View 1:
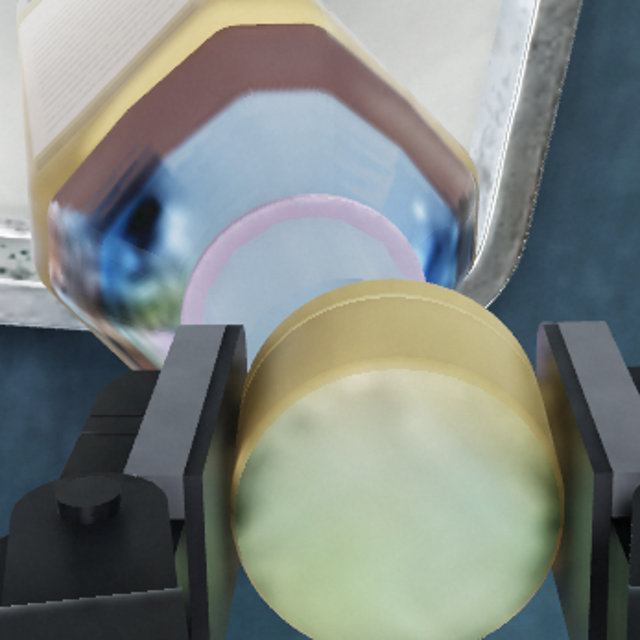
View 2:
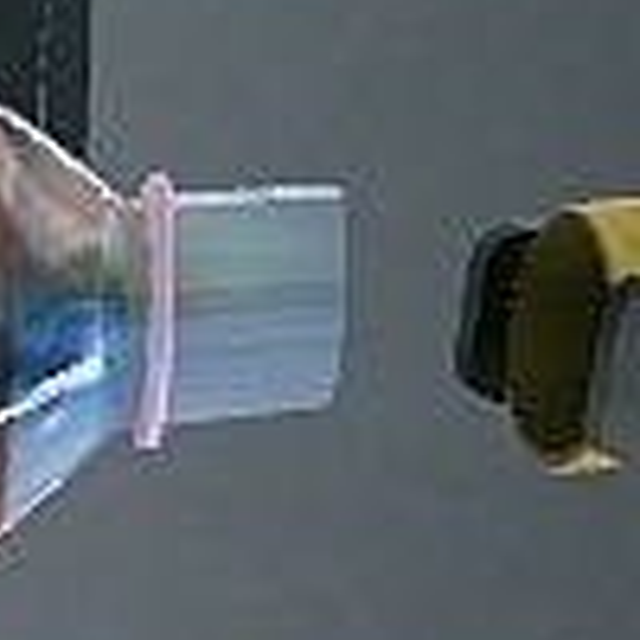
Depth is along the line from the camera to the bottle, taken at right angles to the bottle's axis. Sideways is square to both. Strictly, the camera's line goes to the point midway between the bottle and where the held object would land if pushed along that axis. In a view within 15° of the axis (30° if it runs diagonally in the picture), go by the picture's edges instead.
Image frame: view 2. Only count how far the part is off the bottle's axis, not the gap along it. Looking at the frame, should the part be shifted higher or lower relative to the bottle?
Higher
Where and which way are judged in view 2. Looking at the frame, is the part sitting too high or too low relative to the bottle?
Too low
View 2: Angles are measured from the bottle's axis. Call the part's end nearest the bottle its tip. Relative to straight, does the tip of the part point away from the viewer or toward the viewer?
toward
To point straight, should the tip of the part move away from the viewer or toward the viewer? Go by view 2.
away
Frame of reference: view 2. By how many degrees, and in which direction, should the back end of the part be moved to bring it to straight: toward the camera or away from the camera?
13°, toward the camera
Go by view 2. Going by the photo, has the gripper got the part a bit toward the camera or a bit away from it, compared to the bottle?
A bit away from the camera, 1.0 mm.
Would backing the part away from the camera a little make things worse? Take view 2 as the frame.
Yes
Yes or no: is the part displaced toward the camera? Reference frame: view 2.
No
